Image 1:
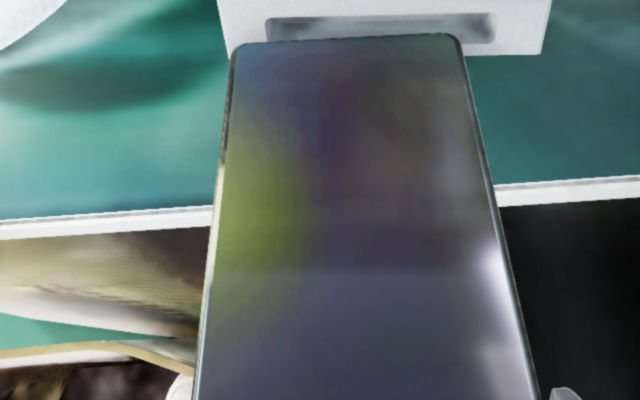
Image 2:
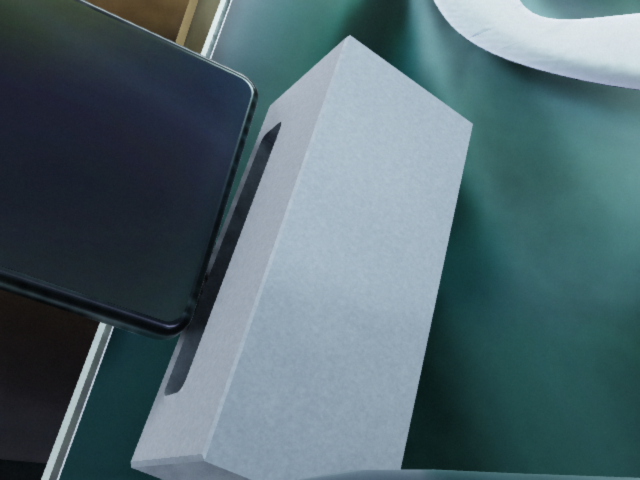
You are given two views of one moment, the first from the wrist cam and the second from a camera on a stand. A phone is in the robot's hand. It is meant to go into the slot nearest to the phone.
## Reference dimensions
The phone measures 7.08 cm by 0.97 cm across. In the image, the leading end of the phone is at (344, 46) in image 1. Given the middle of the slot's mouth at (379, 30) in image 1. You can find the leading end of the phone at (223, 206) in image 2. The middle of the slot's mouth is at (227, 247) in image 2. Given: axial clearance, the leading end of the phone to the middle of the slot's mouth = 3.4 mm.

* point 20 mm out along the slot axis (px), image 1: (378, 67)
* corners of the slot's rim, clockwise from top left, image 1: (263, 17), (499, 12), (494, 43), (268, 48)
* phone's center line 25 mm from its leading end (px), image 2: (123, 166)
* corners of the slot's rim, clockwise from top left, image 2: (262, 136), (283, 118), (181, 391), (162, 397)
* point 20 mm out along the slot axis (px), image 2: (150, 205)
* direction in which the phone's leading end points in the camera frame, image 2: [0.88, 0.36, 0.30]
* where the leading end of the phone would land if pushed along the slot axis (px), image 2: (235, 213)
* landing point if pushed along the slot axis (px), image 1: (345, 40)
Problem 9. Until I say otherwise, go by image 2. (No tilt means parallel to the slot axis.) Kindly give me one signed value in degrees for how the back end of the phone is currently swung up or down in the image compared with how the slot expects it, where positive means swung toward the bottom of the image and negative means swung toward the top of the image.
+7°
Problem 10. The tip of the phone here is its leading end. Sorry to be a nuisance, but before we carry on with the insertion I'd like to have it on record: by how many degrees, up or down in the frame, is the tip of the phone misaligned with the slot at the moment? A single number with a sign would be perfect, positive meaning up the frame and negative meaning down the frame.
+7°
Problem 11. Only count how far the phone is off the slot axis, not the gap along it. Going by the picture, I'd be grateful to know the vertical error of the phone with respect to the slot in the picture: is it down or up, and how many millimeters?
Up, 8.0 mm
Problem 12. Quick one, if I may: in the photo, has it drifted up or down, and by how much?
Up, 8.0 mm
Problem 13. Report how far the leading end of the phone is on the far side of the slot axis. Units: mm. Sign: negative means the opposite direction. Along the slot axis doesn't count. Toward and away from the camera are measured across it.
8.0
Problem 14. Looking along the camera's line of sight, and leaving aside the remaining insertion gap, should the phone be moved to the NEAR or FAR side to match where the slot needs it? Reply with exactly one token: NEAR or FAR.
NEAR
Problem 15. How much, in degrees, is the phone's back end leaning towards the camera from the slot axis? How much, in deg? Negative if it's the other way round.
-5
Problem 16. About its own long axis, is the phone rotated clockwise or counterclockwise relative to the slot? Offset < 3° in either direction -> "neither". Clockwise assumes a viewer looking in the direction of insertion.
neither
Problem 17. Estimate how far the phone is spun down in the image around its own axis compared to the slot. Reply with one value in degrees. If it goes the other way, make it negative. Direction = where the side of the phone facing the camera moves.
1
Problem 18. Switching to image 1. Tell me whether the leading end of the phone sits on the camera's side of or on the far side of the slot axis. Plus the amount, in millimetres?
4.1 mm to the far side
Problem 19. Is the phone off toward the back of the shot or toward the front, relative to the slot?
Toward the back
